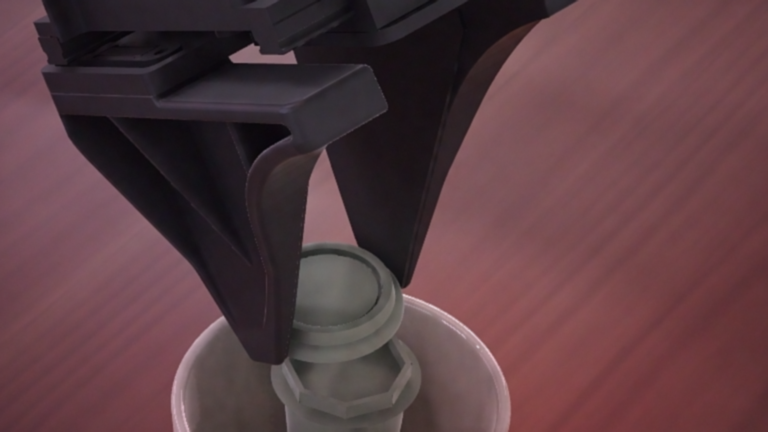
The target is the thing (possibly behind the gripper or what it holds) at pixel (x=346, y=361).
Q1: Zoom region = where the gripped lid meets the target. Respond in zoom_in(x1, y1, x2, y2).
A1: zoom_in(110, 92, 450, 432)
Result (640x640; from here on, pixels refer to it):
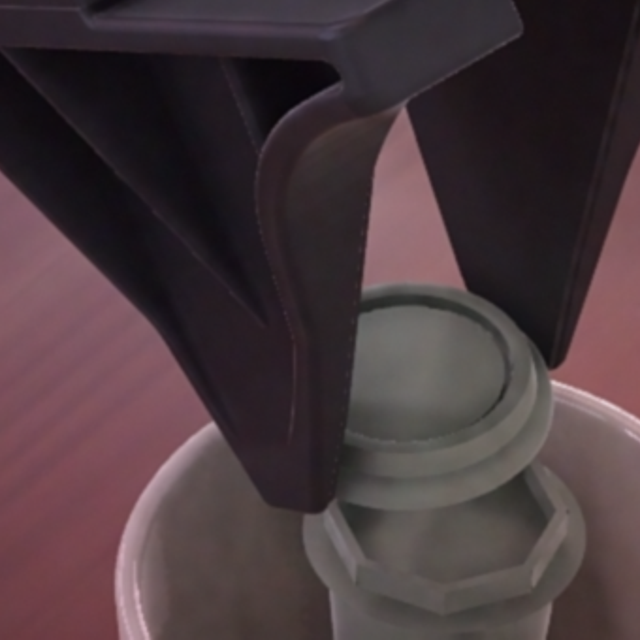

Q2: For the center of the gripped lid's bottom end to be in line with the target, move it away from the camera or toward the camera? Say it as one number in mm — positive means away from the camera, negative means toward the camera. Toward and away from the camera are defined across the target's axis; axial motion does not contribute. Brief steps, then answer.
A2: Leading end at (407, 407), target at (445, 506)
Gap along the axis ≈ 14.8 mm
Pushed straight on, it lands at (404, 494)
Its miss has a component of 10.5 px away from the camera
Scale that way ≈ 5.55 px/mm
Offset = 10.5 / 5.55 = 1.9 mm
=> -1.9

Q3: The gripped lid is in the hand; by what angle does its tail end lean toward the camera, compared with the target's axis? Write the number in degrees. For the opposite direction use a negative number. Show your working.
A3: Leading end at (407, 407)
10 mm back along its center line: (406, 348)
If it were straight, that would be at (410, 347)
The difference has a component of 1.3 px toward the camera
At about 5.51 px/mm, that's 1.3 / 5.51 = 0.2 mm
Its tail end leans asin(0.2 / 10) = 1° that way, so its leading end points away from the camera
=> 1

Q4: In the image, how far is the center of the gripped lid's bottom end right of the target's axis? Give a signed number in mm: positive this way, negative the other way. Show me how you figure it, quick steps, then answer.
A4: Leading end at (407, 407), target at (445, 506)
Gap along the axis ≈ 14.8 mm
Pushed straight on, it lands at (404, 494)
Its miss has a component of 41.5 px left
Scale that way ≈ 7.99 px/mm
Offset = 41.5 / 7.99 = 5.2 mm
=> -5.2

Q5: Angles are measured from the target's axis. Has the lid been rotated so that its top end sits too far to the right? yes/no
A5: no

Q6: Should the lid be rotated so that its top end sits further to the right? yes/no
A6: yes
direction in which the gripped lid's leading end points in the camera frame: [0.01, 0.74, 0.67]
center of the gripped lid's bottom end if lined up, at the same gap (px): (449, 419)
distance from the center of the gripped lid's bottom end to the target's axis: 5.5 mm
